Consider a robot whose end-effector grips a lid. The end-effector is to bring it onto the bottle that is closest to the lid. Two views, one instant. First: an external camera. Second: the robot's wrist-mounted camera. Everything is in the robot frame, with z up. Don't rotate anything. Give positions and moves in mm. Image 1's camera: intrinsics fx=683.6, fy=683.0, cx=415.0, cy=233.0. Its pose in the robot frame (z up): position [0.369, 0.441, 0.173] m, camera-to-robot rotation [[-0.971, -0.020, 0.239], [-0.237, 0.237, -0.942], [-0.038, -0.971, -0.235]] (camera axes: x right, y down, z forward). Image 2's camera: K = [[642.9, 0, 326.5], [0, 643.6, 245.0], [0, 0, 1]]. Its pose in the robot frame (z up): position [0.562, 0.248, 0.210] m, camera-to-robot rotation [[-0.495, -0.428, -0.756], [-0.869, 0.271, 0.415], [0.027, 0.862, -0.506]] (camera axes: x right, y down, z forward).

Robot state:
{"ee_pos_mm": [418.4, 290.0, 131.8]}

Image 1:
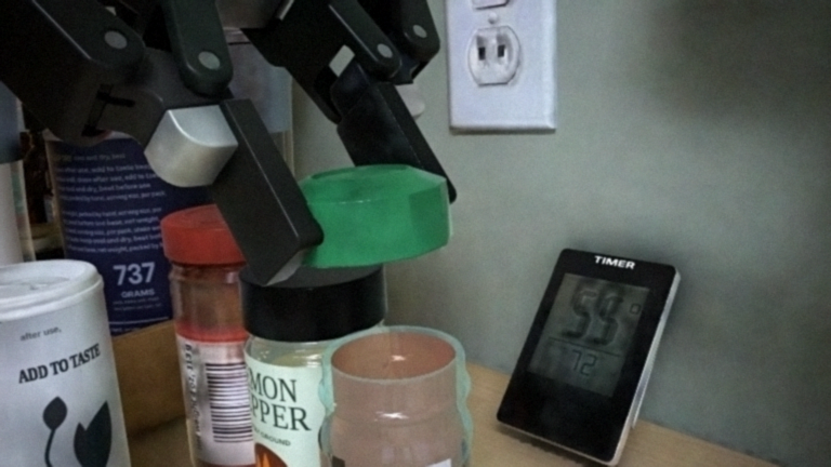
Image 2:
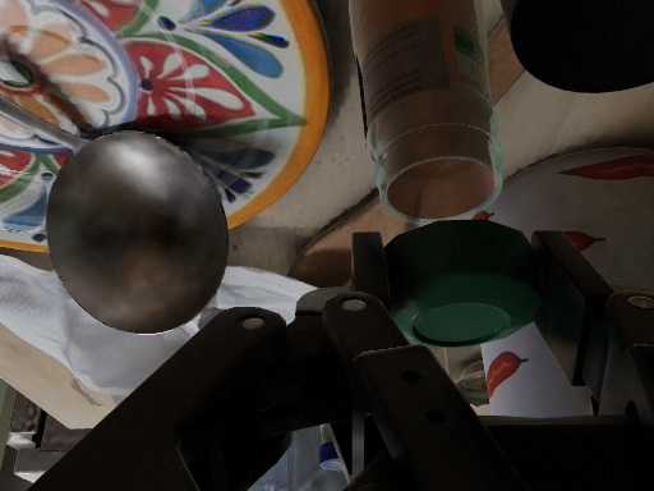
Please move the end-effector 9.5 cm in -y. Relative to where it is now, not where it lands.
[0.0, -95.0, 0.0]
